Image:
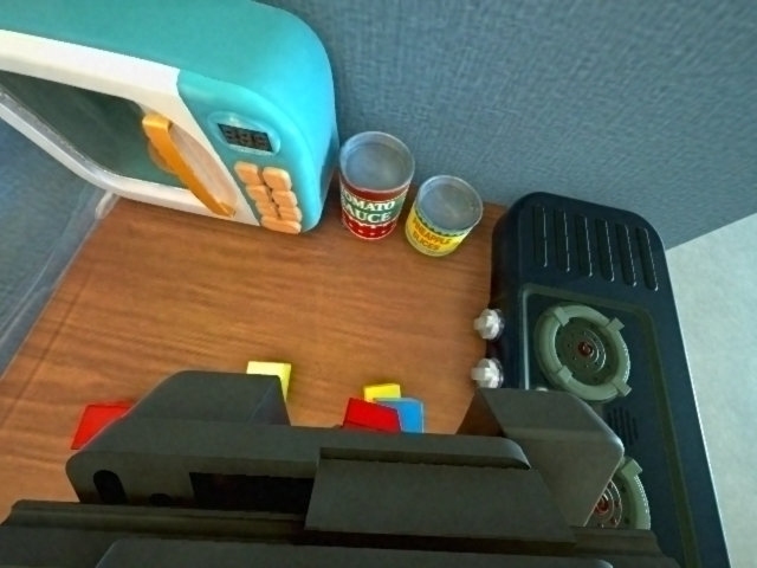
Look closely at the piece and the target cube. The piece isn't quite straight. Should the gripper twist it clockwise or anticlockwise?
anticlockwise
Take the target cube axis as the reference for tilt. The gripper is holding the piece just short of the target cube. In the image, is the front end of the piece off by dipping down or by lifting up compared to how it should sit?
up
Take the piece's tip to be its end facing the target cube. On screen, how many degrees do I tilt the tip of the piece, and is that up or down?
15°, down
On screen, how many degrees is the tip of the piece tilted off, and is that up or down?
15°, up
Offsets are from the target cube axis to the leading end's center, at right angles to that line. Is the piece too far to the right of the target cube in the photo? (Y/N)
N
